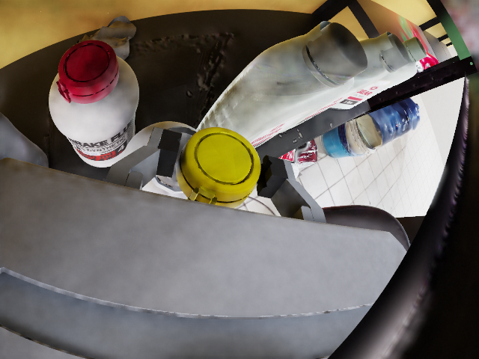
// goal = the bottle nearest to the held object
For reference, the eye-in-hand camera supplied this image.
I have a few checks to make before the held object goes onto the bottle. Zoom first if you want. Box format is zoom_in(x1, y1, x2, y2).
zoom_in(110, 100, 280, 270)
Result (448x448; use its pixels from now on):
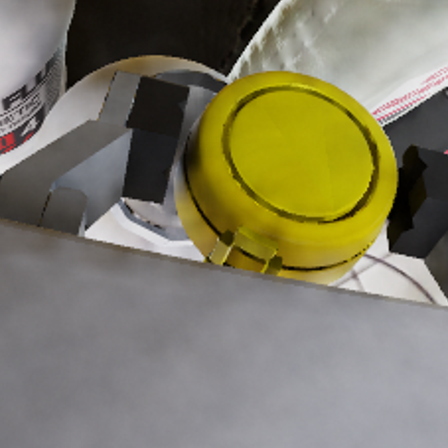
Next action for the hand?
Tilt the held object's top 3.3 deg to the right and 20.0 deg toward the bottom of the picture, pivoting on its lower end. Shift the held object 15.7 mm to the left and 12.9 mm toward the top of the picture. Then push it straight on.
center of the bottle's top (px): (189, 149)
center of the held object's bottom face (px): (274, 200)
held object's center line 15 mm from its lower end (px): (296, 162)
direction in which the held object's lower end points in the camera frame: [-0.36, 0.48, 0.80]
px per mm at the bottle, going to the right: 4.3
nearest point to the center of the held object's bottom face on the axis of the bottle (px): (204, 133)
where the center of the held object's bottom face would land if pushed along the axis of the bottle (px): (253, 210)
